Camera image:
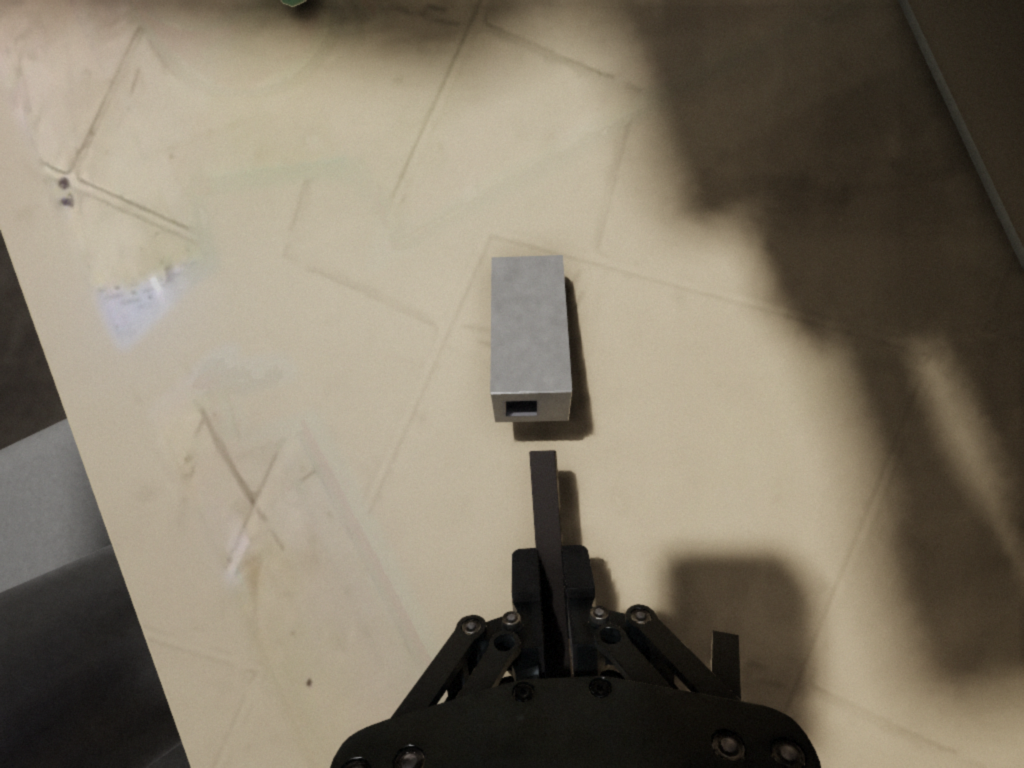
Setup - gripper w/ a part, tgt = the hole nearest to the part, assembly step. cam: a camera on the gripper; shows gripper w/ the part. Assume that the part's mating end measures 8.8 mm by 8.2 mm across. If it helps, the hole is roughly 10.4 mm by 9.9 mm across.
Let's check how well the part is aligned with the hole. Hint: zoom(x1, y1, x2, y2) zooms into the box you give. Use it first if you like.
zoom(430, 370, 650, 590)
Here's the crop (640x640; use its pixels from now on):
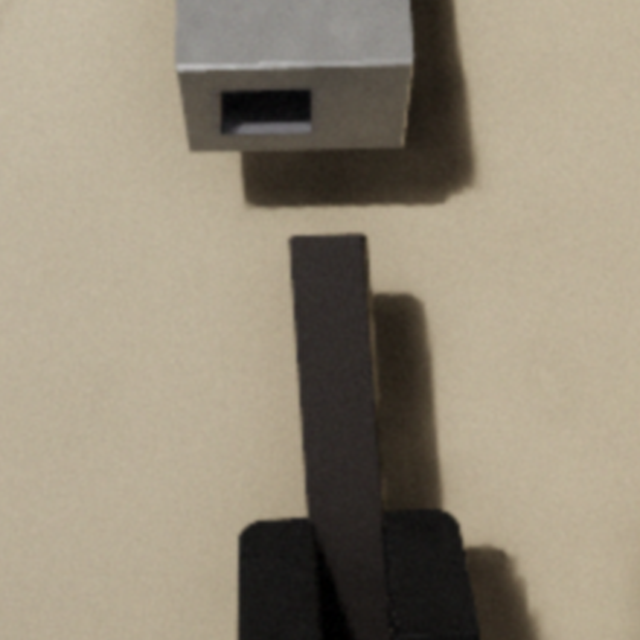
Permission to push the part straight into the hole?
No. Swing the part's rear end 21 degrees towards the camera, pivoting on its leading end. Twist it 6 degrees clockwise, as seen from its rear end. Move the part 6.4 mm left and 6.5 mm towards the camera. Then slide it straight in.
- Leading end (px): x=328, y=234
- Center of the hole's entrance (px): x=265, y=112
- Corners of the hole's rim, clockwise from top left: x=216, y=91, x=311, y=89, x=311, y=132, x=221, y=134
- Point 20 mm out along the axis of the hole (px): x=268, y=291
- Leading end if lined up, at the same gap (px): x=267, y=212
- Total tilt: 21 degrees
